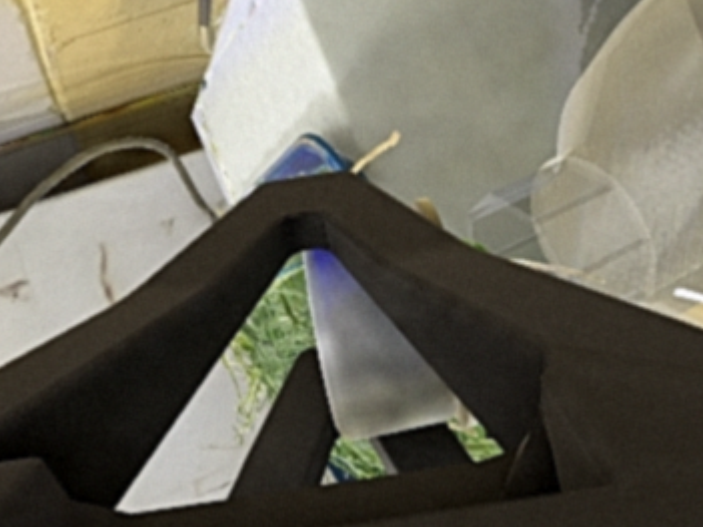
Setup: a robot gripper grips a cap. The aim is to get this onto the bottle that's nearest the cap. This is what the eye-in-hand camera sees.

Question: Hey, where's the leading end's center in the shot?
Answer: (446, 309)
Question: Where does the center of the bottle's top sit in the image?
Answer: (515, 273)
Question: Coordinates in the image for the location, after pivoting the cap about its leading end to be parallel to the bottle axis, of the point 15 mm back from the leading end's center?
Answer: (355, 355)
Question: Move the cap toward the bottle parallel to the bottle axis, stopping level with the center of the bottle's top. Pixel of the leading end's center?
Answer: (516, 274)
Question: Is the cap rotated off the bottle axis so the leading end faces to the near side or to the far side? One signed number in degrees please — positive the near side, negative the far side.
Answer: +14
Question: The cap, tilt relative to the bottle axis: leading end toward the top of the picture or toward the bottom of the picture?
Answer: down
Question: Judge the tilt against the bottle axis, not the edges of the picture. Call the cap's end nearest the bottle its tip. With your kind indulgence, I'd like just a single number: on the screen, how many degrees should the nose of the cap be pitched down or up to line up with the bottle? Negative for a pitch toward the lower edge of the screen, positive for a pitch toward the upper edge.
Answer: +15°
